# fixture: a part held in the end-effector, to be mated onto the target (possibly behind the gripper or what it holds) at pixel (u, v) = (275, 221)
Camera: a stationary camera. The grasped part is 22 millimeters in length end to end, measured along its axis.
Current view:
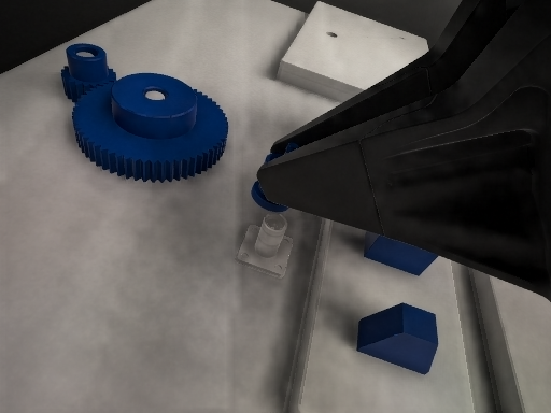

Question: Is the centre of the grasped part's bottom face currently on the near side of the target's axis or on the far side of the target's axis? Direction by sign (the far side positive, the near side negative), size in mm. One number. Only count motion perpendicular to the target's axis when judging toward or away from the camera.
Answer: 6.1
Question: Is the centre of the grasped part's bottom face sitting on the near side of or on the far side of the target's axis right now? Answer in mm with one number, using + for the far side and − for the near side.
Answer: 6.1
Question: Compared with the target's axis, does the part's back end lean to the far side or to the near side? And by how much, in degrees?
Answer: Far side, 6.6°
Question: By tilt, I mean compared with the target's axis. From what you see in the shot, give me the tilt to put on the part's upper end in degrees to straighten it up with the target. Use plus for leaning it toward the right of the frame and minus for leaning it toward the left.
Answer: -4.2°
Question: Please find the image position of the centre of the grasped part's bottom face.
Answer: (270, 198)
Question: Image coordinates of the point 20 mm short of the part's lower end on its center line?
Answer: (292, 149)
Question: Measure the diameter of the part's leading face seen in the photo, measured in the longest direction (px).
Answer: 42 px
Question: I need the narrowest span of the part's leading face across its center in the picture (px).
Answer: 25 px
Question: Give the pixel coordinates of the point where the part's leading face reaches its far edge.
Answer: (274, 186)
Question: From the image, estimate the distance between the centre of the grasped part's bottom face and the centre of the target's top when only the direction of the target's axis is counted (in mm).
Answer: 3.4 mm
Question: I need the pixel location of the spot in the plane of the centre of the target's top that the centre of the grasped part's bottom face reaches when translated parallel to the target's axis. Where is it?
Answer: (268, 205)
